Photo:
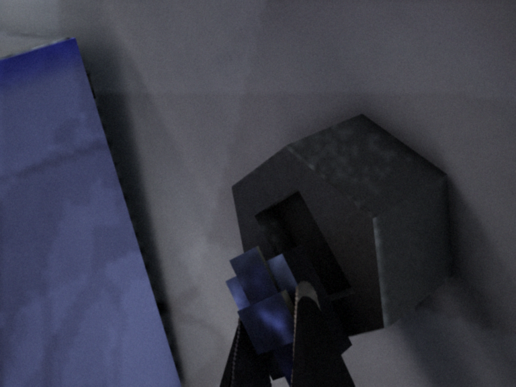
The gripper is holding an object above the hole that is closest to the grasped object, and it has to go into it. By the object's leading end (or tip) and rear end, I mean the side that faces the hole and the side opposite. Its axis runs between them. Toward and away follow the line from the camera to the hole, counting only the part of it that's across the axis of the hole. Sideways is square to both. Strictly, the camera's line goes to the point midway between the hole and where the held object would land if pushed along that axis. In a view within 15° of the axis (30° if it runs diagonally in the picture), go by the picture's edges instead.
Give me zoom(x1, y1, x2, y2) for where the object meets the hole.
zoom(160, 77, 470, 387)
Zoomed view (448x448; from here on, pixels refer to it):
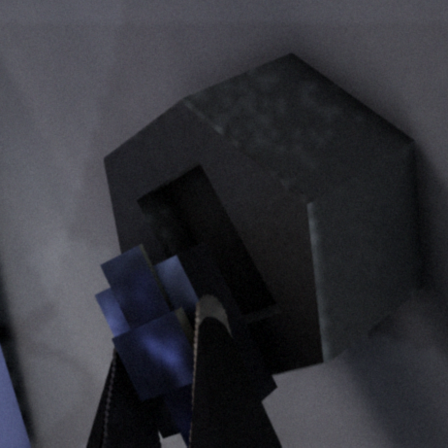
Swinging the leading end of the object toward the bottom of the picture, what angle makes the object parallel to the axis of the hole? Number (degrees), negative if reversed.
-1
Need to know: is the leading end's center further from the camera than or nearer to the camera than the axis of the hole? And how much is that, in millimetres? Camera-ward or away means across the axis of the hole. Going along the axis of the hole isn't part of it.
Further, 7.5 mm
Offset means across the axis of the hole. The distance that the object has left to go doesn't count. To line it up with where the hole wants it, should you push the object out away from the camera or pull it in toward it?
Pull in
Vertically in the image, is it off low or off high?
Low
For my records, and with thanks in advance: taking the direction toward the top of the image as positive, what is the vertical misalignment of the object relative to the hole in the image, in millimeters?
-10.4 mm
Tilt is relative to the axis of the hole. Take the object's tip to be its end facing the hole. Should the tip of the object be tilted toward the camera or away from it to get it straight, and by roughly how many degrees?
Toward the camera, 18°
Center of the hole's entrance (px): (204, 252)
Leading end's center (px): (197, 331)
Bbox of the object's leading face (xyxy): [124, 240, 277, 416]
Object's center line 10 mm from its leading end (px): (165, 352)
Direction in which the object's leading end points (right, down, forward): [0.56, -0.18, 0.81]
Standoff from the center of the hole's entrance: 4.2 mm
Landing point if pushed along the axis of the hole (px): (214, 319)
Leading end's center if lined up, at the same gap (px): (186, 263)
